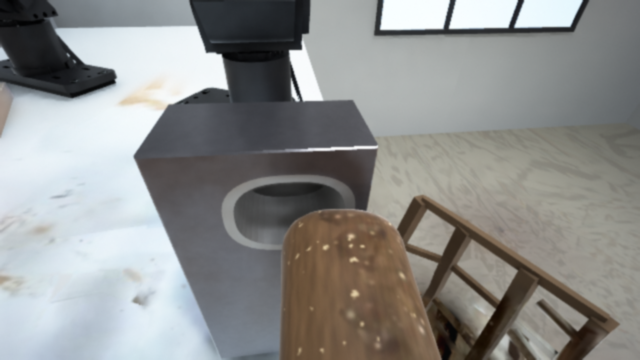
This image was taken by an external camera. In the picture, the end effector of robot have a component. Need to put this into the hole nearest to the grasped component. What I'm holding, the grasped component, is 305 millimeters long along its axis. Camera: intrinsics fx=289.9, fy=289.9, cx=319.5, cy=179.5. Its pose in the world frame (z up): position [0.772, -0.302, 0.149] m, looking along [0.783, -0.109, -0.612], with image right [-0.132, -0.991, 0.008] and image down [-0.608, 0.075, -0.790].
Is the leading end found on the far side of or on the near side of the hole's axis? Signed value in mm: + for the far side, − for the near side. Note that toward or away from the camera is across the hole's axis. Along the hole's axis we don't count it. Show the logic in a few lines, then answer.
Leading end at (338, 233), hole at (290, 215)
Gap along the axis ≈ 6.5 mm
Pushed straight in, it lands at (334, 216)
Its miss has a component of 8.1 px to the far side
Scale that way ≈ 2.41 px/mm
Offset = 8.1 / 2.41 = 3.4 mm
Answer: 3.4

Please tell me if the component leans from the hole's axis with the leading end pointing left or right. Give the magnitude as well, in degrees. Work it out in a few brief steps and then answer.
Leading end at (338, 233)
20 mm back along its center line: (347, 294)
If it were straight, that would be at (354, 299)
The difference has a component of 7.5 px left
At about 4.43 px/mm, that's 7.5 / 4.43 = 1.7 mm
Its rear end leans asin(1.7 / 20) = 5° that way, so its leading end points right
Answer: 5° right

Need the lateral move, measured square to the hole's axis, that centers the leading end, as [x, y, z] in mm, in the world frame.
[0.0, 13.1, 2.0]

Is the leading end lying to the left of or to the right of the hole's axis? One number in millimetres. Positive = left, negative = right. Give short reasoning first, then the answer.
Leading end at (338, 233), hole at (290, 215)
Gap along the axis ≈ 6.5 mm
Pushed straight in, it lands at (334, 216)
Its miss has a component of 43.5 px right
Scale that way ≈ 3.4 px/mm
Offset = 43.5 / 3.4 = 12.8 mm
Answer: -12.8

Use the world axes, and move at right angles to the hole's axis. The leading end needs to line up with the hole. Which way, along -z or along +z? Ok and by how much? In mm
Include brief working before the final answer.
Move right ≈ -12.8 mm, along [0.00, -0.99, 0.11]
Move to the far side ≈ -3.4 mm, along [0.00, -0.11, -0.99]
z: -12.8 × 0.11 + -3.4 × -0.99 = 2.0 mm
Answer: 2.0 mm +z

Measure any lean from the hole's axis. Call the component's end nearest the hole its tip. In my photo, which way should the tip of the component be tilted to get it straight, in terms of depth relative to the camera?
Toward the camera

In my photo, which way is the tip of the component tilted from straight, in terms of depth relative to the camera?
Away from the camera

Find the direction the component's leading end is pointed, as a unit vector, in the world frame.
[0.99, -0.09, -0.10]

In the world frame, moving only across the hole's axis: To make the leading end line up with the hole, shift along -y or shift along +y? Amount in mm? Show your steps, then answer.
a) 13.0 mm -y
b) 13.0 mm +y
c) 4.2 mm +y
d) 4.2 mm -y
Move right ≈ -12.8 mm, along [0.00, -0.99, 0.11]
Move to the far side ≈ -3.4 mm, along [0.00, -0.11, -0.99]
y: -12.8 × -0.99 + -3.4 × -0.11 = 13.0 mm
Answer: b
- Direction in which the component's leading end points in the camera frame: [-0.04, -0.53, 0.85]
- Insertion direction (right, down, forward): [-0.13, -0.61, 0.78]
